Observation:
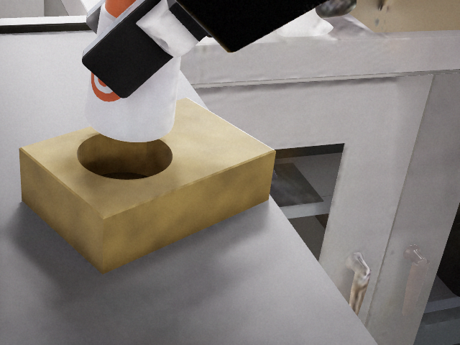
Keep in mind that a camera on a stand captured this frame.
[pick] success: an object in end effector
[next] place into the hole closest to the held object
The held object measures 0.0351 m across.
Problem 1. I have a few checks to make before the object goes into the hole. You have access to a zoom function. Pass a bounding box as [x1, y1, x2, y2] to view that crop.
[40, 50, 230, 240]
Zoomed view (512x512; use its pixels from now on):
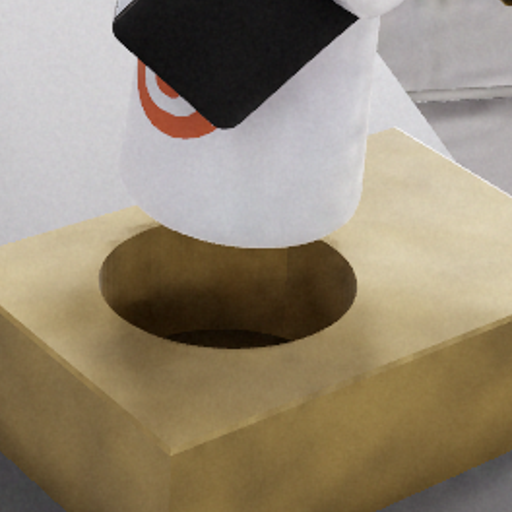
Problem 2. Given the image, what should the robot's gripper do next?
Tilt the object's top 5.0° left, pivoting on its bottom. Move the object 1.0 mm left and 12.4 mm closer to the camera. Then slide it straight in.
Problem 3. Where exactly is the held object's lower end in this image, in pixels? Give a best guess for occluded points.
x=238, y=193
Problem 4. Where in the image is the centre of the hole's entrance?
x=229, y=279
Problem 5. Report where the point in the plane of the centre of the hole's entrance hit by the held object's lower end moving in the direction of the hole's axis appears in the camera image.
x=237, y=236
